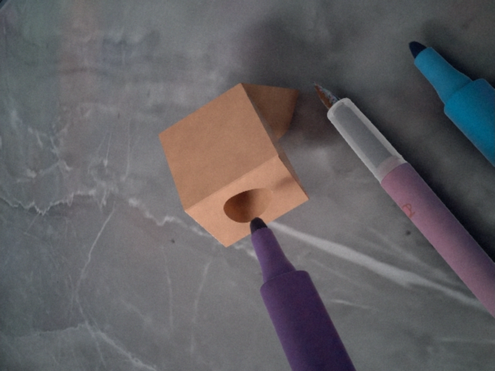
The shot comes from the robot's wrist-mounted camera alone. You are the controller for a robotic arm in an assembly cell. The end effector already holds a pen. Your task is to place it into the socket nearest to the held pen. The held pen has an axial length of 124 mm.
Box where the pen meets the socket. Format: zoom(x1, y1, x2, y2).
zoom(130, 71, 430, 371)
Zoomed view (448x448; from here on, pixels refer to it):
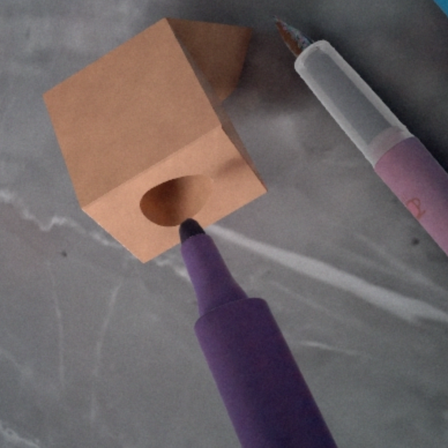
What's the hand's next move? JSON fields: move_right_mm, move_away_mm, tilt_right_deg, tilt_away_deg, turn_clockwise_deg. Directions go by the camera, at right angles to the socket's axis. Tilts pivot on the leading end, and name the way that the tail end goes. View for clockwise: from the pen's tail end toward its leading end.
{"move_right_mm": -0.2, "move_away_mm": 5.3, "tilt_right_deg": 0, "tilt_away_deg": 0, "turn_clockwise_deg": 0}
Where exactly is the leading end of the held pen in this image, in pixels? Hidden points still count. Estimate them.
[186, 218]
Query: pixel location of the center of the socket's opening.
[177, 200]
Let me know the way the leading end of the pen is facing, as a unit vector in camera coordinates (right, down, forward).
[-0.33, -0.72, 0.62]
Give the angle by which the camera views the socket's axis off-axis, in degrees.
54 degrees
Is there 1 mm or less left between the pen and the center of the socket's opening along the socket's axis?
No
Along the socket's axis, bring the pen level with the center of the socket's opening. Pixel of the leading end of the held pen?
[172, 187]
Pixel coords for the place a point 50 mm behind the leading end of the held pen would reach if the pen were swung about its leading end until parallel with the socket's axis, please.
[279, 429]
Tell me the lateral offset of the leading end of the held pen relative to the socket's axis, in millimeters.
5.3 mm
